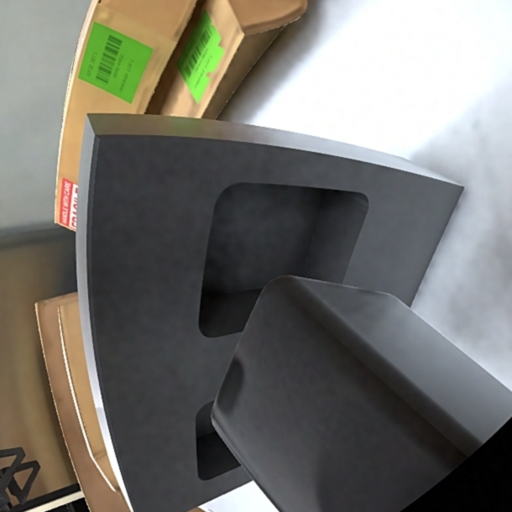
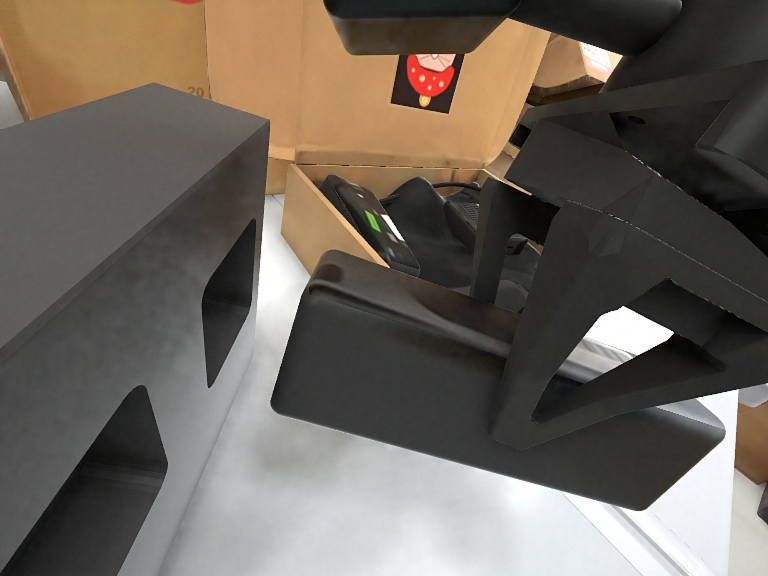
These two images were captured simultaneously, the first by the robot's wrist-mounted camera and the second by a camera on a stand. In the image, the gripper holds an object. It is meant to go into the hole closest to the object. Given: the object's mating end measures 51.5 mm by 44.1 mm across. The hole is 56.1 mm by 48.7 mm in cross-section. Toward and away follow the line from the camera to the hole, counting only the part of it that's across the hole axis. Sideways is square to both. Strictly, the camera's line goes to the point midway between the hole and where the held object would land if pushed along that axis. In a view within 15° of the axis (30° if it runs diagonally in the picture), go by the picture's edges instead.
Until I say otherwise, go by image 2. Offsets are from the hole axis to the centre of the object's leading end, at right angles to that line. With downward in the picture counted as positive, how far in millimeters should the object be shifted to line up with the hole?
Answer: -2.1 mm
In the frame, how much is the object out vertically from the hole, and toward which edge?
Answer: 2.1 mm, toward the bottom edge
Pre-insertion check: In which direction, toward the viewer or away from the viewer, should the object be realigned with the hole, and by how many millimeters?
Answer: Away from the viewer, 15.0 mm
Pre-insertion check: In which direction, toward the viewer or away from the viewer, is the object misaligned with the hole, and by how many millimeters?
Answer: Toward the viewer, 15.0 mm
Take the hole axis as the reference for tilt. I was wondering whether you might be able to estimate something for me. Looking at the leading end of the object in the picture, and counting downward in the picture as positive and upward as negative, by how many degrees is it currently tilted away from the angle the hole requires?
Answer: -4°
